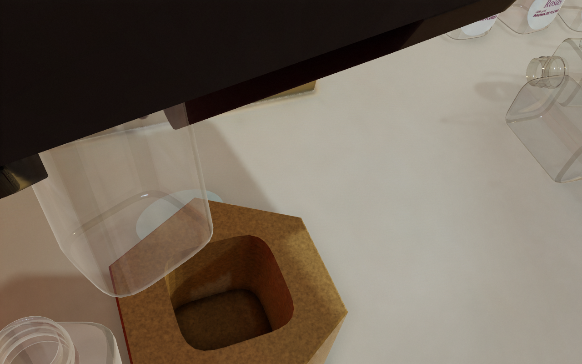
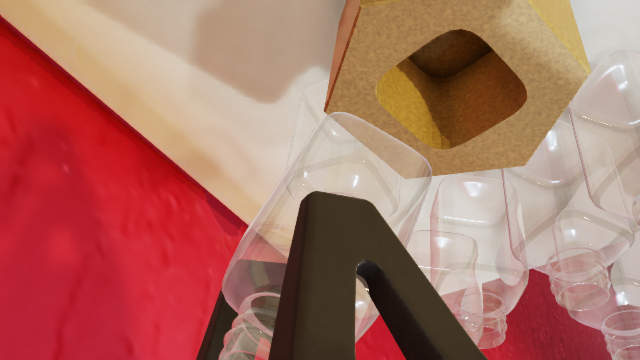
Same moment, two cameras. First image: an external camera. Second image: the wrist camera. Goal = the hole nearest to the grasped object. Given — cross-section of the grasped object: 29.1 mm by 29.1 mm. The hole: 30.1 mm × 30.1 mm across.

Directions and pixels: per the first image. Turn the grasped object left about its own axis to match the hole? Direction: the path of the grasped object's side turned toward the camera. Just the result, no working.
yes
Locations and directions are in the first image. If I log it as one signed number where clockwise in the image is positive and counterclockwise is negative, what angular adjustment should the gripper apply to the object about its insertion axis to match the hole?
23°
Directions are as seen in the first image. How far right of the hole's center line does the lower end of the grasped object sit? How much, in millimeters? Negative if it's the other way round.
-21.2
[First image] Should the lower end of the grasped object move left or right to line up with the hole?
right
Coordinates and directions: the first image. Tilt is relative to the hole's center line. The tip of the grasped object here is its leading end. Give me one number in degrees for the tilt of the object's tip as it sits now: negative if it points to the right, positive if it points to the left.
-9°
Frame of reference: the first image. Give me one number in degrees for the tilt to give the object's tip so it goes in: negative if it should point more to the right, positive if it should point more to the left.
+9°
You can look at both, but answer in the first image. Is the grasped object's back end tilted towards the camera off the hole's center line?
no
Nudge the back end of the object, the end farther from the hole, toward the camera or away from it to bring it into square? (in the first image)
Toward the camera
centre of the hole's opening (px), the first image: [228, 288]
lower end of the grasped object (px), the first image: [140, 243]
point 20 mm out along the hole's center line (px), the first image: [232, 246]
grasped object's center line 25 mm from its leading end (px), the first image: [111, 156]
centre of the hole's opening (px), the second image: [450, 94]
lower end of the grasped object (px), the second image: [363, 169]
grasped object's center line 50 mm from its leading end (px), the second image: [277, 334]
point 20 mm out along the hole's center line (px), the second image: [452, 150]
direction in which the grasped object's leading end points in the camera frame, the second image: [0.36, -0.60, 0.72]
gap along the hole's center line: 19.1 mm
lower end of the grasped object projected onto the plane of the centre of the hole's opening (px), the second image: [368, 117]
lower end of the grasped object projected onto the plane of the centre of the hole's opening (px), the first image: [145, 284]
